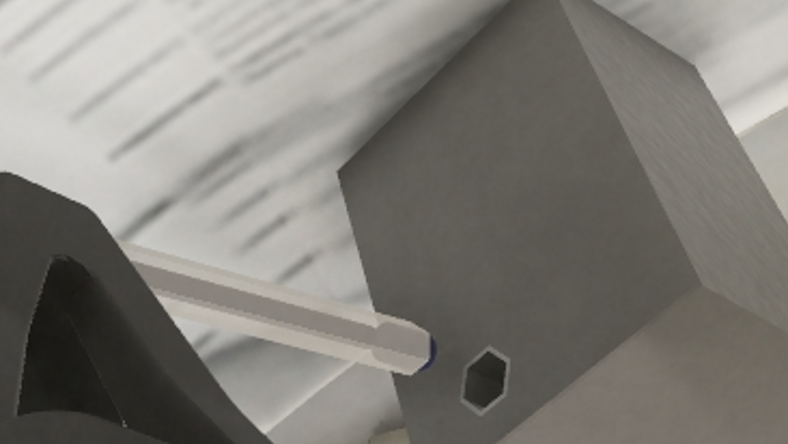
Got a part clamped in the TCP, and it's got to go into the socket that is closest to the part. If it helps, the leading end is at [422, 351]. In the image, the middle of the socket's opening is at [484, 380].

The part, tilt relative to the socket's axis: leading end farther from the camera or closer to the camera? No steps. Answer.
farther

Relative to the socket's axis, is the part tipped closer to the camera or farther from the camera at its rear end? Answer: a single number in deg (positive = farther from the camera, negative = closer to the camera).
-10.0

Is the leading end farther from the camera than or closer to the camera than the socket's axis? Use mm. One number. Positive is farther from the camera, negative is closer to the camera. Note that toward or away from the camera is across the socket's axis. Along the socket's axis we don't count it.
7.5

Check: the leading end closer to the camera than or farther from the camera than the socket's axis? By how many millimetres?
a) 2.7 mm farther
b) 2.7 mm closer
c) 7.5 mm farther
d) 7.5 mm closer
c

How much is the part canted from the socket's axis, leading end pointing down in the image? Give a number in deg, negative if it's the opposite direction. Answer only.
-7.1

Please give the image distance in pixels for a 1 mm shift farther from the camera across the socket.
4.8

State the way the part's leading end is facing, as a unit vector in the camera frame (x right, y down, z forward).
[0.78, 0.27, 0.57]

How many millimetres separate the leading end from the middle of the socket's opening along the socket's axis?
6.2 mm

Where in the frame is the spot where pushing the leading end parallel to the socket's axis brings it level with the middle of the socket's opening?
[453, 366]

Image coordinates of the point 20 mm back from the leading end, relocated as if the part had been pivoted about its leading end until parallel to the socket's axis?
[317, 302]

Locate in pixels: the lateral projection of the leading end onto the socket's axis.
[453, 365]

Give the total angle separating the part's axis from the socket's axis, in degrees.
12.3
